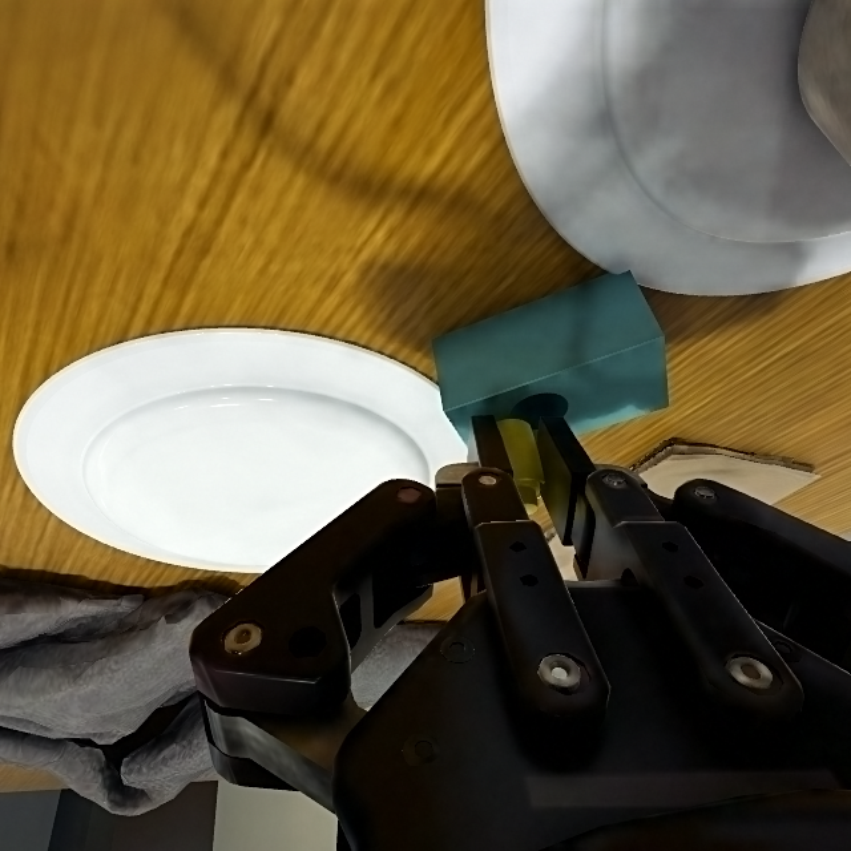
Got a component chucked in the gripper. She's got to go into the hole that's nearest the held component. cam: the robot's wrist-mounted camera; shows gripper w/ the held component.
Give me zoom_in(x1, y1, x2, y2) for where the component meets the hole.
zoom_in(360, 370, 560, 570)
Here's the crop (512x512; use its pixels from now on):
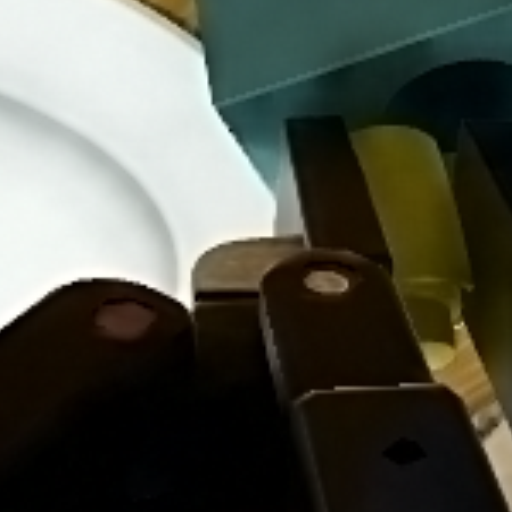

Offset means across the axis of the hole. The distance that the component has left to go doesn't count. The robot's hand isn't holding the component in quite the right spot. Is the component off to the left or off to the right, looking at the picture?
It's off to the left.

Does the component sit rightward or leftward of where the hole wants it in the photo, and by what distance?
Leftward, 11.2 mm

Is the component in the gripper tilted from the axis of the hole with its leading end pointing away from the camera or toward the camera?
toward

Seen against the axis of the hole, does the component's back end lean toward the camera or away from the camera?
away

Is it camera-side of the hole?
No.

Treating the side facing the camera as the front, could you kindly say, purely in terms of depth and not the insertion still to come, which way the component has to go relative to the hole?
Toward the front

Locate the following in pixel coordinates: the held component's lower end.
[376, 158]

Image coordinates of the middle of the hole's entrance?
[458, 108]

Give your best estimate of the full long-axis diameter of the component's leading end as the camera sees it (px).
125

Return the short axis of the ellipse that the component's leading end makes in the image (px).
63

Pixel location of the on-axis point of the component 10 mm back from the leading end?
[389, 228]

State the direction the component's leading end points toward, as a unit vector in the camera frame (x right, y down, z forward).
[-0.08, -0.84, 0.53]

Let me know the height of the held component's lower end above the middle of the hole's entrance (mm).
2.8

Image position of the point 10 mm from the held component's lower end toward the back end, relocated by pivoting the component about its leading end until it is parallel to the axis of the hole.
[392, 224]

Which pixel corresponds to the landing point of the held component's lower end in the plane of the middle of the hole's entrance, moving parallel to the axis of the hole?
[371, 139]
